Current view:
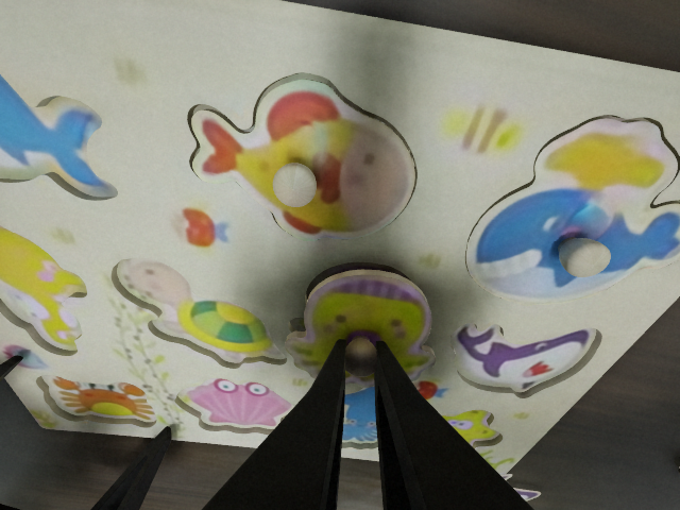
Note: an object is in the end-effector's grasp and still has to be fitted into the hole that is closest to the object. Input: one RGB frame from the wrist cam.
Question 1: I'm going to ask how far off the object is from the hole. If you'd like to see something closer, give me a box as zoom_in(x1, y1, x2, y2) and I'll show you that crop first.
zoom_in(230, 160, 520, 450)
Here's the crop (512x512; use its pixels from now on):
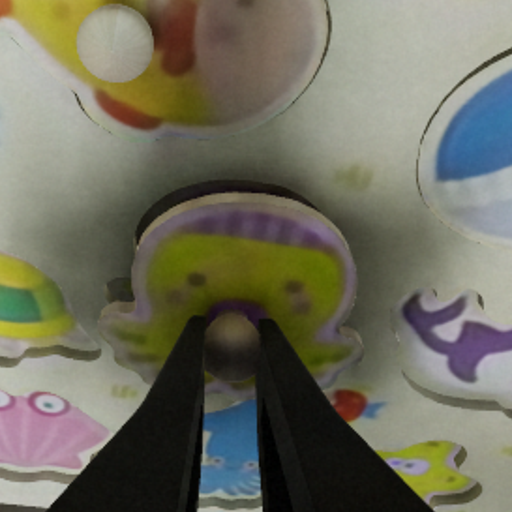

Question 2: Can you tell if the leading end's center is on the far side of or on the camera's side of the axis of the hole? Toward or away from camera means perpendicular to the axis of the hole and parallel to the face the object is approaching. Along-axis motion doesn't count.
Camera's side

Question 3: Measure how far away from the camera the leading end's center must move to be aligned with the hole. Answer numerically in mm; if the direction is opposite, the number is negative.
5

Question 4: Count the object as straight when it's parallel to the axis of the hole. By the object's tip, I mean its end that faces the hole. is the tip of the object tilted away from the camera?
yes

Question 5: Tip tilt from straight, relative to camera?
3° away from the camera.

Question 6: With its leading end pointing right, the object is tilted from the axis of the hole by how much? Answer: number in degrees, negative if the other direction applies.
1
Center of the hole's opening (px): (228, 285)
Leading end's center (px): (235, 309)
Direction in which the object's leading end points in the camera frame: [0.04, -0.47, 0.88]

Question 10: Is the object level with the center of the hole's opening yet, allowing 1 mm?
No
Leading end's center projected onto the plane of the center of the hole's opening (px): (232, 270)
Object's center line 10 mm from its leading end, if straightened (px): (237, 346)
